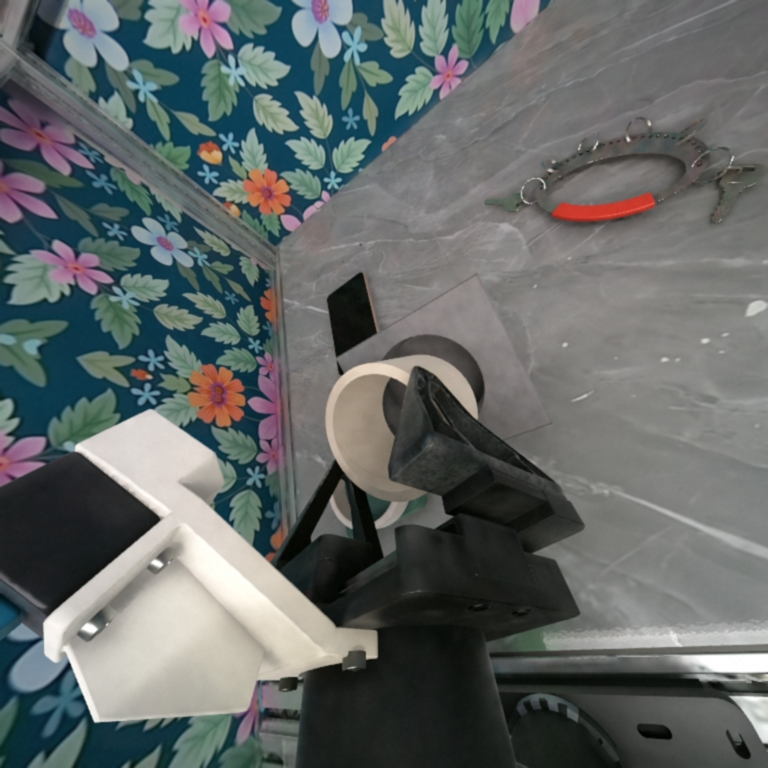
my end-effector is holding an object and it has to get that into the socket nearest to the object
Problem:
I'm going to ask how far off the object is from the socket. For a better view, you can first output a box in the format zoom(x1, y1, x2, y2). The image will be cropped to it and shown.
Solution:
zoom(290, 290, 520, 520)
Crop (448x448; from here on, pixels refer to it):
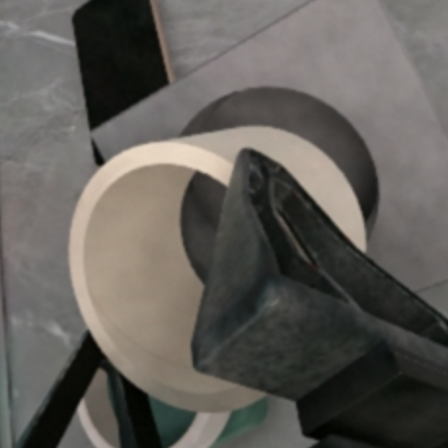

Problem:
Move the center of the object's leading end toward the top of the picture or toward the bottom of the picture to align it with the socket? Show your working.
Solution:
Leading end at x=256, y=232, socket at x=266, y=194
Gap along the axis ≈ 12.1 mm
Pushed straight in, it lands at x=263, y=223
Its miss has a component of 29.0 px toward the bottom of the picture
Scale that way ≈ 2.45 px/mm
Offset = 29.0 / 2.45 = 11.8 mm
Final answer: up

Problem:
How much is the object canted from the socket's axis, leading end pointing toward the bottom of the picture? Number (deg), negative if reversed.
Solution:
2
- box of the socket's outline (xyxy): [166, 86, 378, 294]
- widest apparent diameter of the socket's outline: 216 px
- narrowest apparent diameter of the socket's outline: 204 px
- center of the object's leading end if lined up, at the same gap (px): x=260, y=202
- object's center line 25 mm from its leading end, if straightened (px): x=241, y=255
